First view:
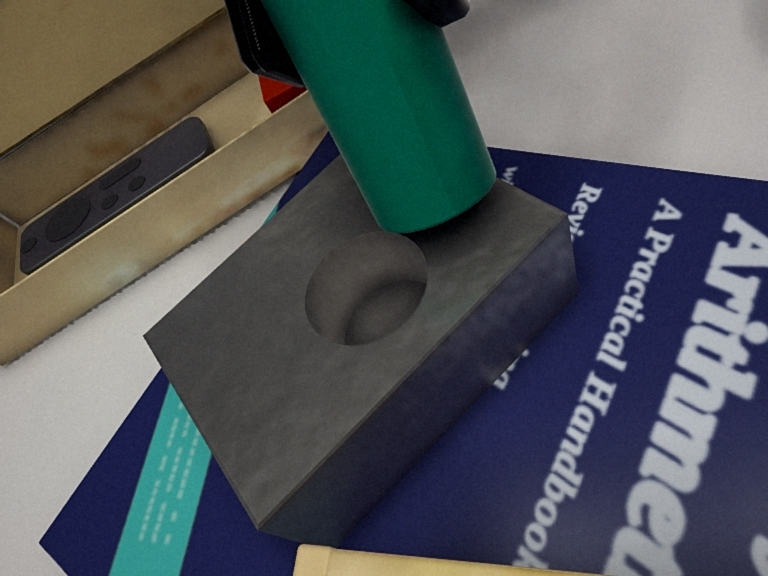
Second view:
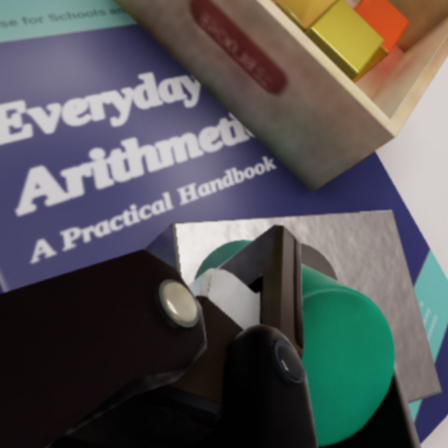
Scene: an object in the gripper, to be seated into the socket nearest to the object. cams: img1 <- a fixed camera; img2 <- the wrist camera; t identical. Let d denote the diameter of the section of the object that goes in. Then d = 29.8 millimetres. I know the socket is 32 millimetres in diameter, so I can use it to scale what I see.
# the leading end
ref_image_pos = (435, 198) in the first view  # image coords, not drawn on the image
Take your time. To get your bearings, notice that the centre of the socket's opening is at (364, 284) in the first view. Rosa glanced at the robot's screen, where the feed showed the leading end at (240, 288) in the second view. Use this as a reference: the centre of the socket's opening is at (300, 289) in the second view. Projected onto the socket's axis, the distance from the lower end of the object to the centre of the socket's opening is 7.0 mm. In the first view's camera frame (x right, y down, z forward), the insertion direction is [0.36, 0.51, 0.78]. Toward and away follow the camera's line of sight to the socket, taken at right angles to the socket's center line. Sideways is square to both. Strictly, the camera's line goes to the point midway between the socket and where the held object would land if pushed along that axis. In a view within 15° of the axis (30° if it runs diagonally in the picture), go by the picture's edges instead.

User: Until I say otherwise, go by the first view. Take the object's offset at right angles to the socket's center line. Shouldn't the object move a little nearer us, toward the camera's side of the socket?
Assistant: Yes
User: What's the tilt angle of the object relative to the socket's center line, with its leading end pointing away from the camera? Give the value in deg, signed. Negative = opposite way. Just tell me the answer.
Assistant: -23.7
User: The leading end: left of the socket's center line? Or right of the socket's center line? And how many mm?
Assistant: 25.0 mm right
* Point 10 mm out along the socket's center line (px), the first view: (347, 262)
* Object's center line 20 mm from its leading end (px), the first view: (400, 119)
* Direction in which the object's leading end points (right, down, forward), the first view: [0.43, 0.77, 0.47]
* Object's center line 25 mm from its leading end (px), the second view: (266, 312)
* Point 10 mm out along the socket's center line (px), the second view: (316, 284)
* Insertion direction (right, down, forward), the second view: [-0.46, 0.38, 0.80]
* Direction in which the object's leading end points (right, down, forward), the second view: [-0.34, 0.01, 0.94]
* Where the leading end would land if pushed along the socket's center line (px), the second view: (231, 292)
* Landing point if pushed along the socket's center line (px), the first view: (444, 216)
